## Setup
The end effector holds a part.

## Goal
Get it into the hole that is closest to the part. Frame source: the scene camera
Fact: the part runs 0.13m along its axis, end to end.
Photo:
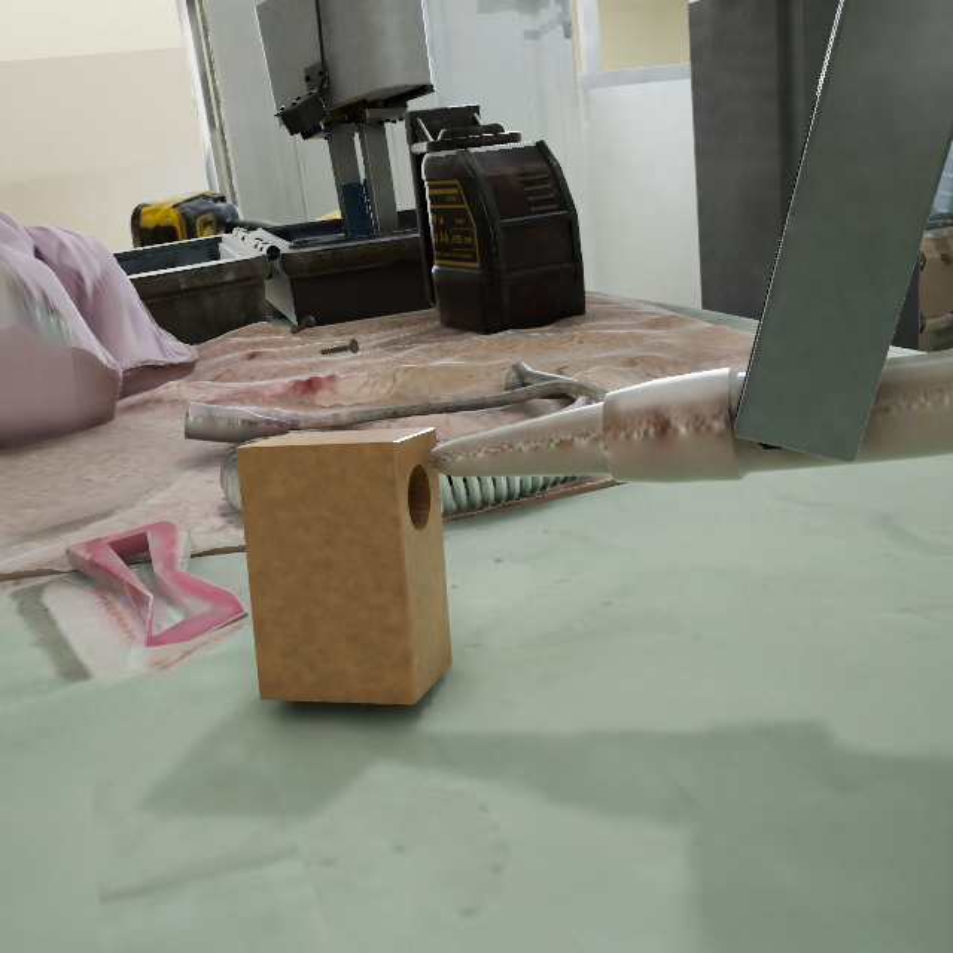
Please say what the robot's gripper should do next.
Tilt the part's rear end 5° down in the image and 3° away from the camera, pivoting on its leading end. Shift the part 7.1 mm down in the image and 6.1 mm towards the camera. Then slide it straight in.

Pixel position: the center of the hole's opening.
(419, 498)

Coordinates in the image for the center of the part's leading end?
(435, 460)

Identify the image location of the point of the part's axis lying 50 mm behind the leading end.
(692, 426)

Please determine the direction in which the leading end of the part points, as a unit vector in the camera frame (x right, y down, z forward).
[-0.94, 0.12, 0.32]

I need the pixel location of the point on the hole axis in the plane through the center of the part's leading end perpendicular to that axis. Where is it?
(427, 497)

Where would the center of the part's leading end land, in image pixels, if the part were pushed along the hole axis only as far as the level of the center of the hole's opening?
(428, 461)

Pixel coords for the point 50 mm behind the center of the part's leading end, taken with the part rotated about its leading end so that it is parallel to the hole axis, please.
(696, 452)
